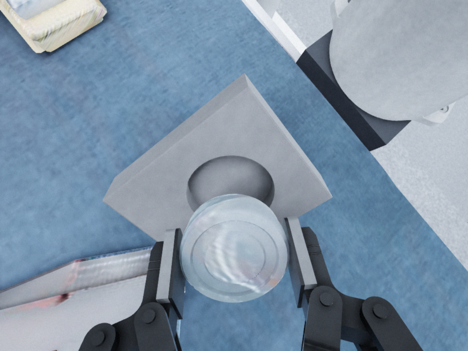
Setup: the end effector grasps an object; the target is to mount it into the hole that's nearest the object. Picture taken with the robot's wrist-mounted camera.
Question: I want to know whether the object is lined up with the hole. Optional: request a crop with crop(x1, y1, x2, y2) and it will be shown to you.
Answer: crop(130, 90, 310, 270)
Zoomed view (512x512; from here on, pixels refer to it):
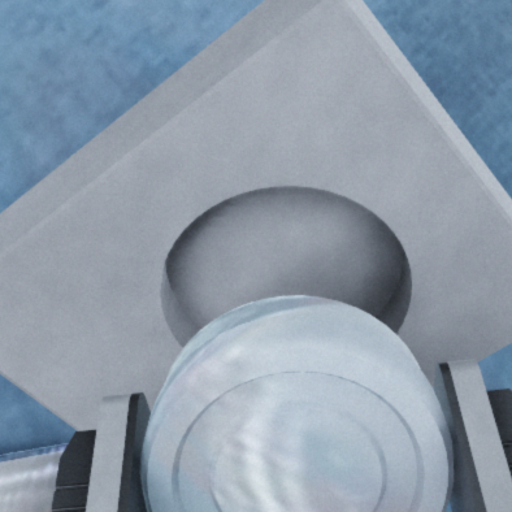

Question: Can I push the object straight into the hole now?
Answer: Not yet. Tilt the object's tail end 14° farther from the camera, pivoting on its leading end. Then guide it straight in.

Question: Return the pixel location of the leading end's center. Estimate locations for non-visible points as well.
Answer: (294, 414)

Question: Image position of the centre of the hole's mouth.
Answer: (286, 295)

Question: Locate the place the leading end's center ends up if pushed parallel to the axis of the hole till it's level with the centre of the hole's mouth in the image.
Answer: (288, 297)

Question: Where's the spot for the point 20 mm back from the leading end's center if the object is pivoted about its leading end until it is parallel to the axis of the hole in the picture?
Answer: (299, 498)

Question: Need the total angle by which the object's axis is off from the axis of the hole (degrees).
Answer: 14°
